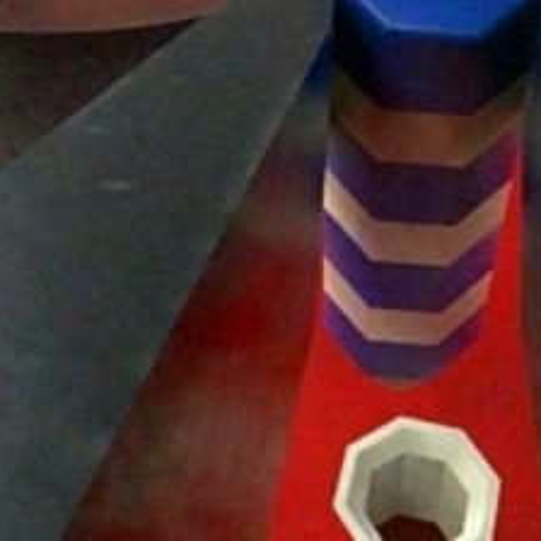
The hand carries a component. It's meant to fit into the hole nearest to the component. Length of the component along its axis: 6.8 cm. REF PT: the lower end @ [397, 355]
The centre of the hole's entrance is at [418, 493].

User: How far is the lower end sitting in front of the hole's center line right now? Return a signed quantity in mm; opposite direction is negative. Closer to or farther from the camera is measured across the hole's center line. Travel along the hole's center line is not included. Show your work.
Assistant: Lower end at [397, 355], hole at [418, 493]
Gap along the axis ≈ 14.1 mm
Pushed straight in, it lands at [387, 448]
Its miss has a component of 39.9 px away from the viewer
Scale that way ≈ 10.4 px/mm
Offset = 39.9 / 10.4 = 3.8 mm
Final answer: -3.8
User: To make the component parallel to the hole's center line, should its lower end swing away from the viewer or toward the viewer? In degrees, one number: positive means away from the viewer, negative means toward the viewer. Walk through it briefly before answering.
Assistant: If it were straight, the component would be seen about 35° from end-on
It's seen about 20° from end-on
Its top leans 35 - 20 = 15° toward the viewer, so its lower end points away from the viewer
Final answer: -15
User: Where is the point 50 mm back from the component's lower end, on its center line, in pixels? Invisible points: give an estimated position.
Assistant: [428, 47]
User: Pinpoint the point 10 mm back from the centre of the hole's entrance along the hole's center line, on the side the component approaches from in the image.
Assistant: [427, 428]
